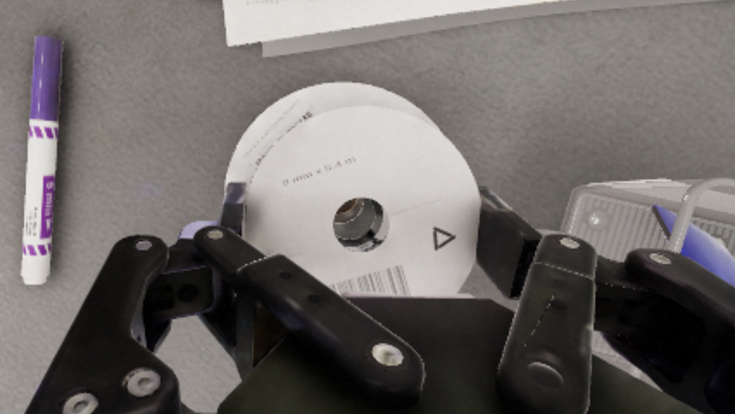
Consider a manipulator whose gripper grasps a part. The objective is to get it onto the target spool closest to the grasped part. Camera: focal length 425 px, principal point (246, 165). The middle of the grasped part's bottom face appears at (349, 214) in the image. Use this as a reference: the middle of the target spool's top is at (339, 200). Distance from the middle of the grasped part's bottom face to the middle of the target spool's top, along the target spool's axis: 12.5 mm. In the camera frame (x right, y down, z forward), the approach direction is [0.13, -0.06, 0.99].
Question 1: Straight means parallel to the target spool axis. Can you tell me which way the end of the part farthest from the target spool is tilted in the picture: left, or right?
Right
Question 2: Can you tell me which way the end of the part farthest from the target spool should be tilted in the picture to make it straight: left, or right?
Left
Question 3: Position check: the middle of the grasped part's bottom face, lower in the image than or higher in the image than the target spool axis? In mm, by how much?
Lower, 4.0 mm
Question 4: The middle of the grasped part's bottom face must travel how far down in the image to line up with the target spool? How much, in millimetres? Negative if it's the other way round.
-4.0
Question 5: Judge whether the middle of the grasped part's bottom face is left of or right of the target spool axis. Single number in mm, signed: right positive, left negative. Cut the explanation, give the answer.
3.1
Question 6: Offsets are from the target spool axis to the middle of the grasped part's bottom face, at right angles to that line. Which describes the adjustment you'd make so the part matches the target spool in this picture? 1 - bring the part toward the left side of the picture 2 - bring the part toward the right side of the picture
1
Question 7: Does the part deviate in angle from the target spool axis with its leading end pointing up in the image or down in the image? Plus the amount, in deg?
Up, 2.2°
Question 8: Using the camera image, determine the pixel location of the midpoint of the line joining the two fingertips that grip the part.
(348, 196)
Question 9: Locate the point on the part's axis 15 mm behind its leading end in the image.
(358, 223)
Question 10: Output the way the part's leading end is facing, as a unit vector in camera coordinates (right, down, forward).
[0.04, -0.10, 0.99]
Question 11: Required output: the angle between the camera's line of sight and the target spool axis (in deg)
9.1°
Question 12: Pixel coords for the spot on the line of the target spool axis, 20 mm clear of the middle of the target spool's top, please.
(343, 207)
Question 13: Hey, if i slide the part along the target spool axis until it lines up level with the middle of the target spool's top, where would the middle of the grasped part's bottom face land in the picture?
(346, 209)
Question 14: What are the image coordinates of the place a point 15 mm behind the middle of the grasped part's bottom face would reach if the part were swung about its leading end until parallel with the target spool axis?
(354, 222)
